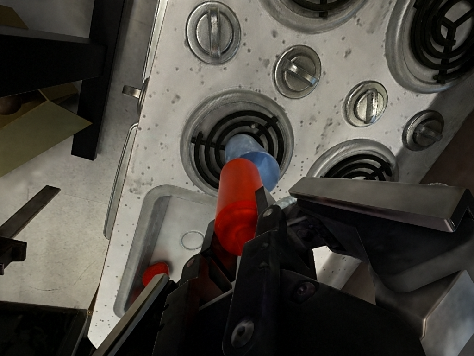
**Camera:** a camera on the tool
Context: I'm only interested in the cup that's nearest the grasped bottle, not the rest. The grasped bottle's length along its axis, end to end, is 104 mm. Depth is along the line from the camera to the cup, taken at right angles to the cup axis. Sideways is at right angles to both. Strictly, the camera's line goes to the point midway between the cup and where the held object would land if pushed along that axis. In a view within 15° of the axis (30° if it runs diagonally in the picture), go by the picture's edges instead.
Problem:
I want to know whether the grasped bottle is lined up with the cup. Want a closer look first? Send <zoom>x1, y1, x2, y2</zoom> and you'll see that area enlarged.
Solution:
<zoom>140, 100, 340, 300</zoom>
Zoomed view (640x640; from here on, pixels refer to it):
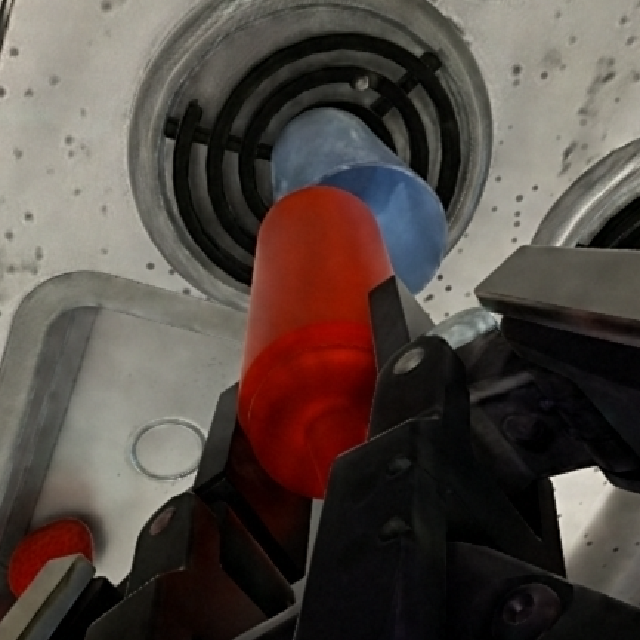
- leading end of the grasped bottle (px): [319, 243]
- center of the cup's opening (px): [364, 244]
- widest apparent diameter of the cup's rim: 165 px
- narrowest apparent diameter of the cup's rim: 144 px
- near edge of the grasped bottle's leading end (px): [295, 188]
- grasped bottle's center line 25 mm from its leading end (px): [322, 281]
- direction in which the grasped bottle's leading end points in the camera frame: [-0.02, -0.36, 0.93]
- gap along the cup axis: 5.5 mm
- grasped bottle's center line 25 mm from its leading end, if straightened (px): [335, 288]
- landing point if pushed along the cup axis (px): [316, 235]
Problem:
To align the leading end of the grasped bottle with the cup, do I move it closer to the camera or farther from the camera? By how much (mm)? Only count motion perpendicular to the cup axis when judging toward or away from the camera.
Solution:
8.4 mm farther
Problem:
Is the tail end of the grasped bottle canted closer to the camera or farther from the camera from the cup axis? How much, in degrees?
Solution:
7.3 degrees closer
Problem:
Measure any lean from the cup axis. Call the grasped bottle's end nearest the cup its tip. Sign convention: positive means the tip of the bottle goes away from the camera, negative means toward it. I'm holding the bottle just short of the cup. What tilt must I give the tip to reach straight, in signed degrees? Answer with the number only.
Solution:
-7.3
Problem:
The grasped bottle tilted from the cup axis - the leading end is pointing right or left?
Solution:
right
